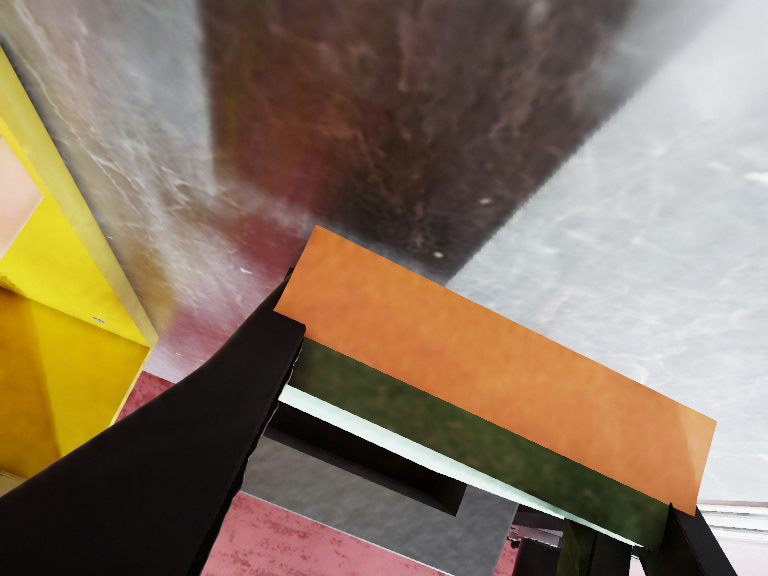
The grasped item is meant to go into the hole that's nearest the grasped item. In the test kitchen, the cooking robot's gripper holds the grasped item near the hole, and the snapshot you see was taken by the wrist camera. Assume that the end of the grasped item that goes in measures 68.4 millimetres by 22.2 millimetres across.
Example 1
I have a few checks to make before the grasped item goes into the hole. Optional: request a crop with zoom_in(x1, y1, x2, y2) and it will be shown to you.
zoom_in(30, 106, 500, 576)
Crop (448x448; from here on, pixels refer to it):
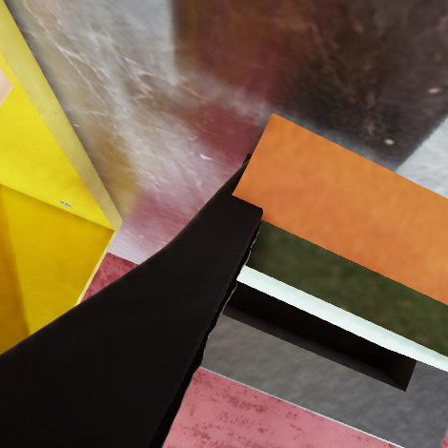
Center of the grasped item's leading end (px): x=308, y=276
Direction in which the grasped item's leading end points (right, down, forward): [-0.23, 0.17, 0.96]
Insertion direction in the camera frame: [-0.18, 0.10, 0.98]
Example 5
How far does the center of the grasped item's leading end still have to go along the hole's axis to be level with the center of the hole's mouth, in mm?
Can't tell exactly from nearly end-on: probably 0 to 15 mm. A side view would settle it.
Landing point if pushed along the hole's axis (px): x=305, y=275
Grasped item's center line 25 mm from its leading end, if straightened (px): x=320, y=283
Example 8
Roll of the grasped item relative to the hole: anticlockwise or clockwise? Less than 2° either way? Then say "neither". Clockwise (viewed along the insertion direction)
neither
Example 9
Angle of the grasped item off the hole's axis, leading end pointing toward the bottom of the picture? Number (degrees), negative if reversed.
4
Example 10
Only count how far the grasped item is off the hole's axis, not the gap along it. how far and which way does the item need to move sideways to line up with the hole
8.3 mm right
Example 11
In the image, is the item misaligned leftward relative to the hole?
Yes
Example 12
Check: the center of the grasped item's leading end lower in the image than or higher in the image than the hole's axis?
Higher
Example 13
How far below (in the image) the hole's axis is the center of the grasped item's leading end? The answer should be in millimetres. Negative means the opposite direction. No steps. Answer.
-16.1
